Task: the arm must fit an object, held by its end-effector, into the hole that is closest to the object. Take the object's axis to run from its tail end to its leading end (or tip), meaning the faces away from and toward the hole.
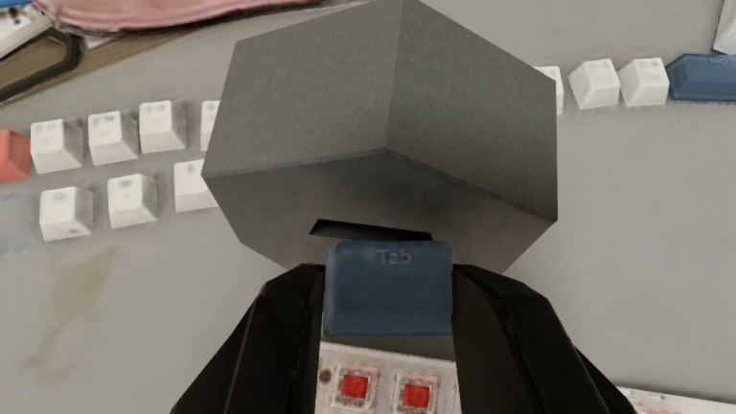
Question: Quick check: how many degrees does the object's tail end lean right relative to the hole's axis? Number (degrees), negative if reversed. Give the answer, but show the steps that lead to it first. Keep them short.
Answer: Leading end at (391, 242)
10 mm back along its center line: (393, 291)
If it were straight, that would be at (386, 290)
The difference has a component of 6.7 px right
At about 5.07 px/mm, that's 6.7 / 5.07 = 1.3 mm
Its tail end leans asin(1.3 / 10) = 7° that way, so its leading end points left
Answer: 7
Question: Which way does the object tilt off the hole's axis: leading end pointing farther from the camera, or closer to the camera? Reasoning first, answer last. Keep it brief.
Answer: If it were straight, the object would be seen about 71° from end-on
It's seen about 75° from end-on
Its tail end leans 75 - 71 = 4° farther from the camera, so its leading end points closer to the camera
Answer: closer
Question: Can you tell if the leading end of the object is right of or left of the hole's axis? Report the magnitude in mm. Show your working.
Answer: Leading end at (391, 242), hole at (373, 234)
Gap along the axis ≈ 4.4 mm
Pushed straight in, it lands at (394, 222)
Its miss has a component of 19.2 px right
Scale that way ≈ 4.66 px/mm
Offset = 19.2 / 4.66 = 4.1 mm
Answer: right, 4.1 mm
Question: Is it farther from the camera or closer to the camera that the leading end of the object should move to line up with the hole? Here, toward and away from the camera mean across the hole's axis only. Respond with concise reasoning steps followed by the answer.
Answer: Leading end at (391, 242), hole at (373, 234)
Gap along the axis ≈ 4.4 mm
Pushed straight in, it lands at (394, 222)
Its miss has a component of 14.4 px closer to the camera
Scale that way ≈ 1.61 px/mm
Offset = 14.4 / 1.61 = 8.9 mm
Answer: farther
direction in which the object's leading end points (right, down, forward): [-0.01, -0.95, 0.32]
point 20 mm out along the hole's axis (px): (362, 324)
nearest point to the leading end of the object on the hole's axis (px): (370, 253)
